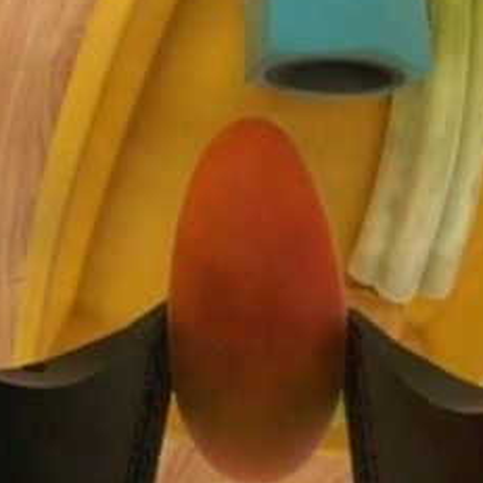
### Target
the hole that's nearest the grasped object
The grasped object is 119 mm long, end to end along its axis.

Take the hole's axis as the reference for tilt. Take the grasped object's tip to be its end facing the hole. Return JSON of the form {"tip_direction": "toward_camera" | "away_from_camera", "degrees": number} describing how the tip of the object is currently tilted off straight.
{"tip_direction": "toward_camera", "degrees": 3}
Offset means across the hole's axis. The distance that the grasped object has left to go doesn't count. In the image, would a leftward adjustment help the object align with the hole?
No
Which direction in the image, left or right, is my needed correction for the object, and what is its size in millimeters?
Right, 25 mm
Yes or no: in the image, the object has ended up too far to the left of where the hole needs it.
Yes
